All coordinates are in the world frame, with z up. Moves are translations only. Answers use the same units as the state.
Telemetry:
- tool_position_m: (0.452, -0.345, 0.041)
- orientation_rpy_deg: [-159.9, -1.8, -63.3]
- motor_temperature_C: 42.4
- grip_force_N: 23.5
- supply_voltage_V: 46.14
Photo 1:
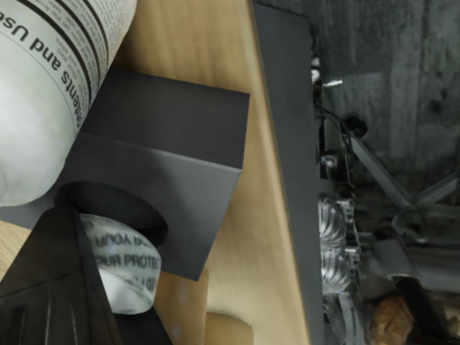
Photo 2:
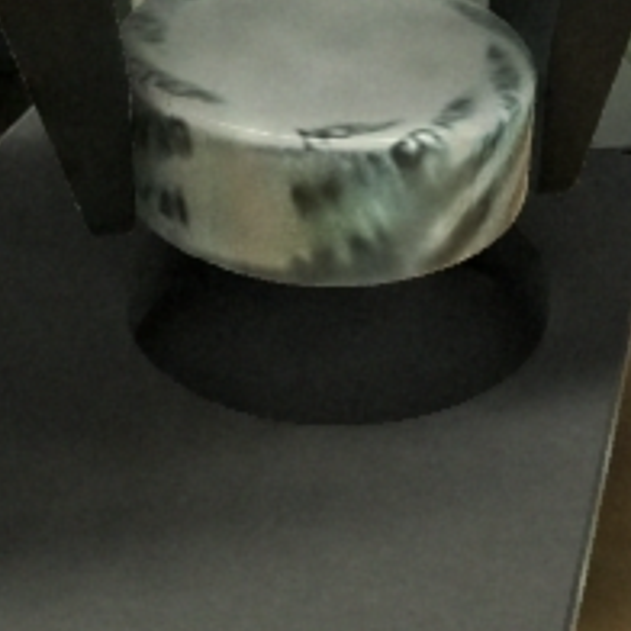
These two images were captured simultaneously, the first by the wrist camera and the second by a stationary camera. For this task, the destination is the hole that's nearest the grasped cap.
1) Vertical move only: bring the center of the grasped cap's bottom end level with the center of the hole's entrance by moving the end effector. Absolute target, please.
(0.452, -0.345, 0.031)
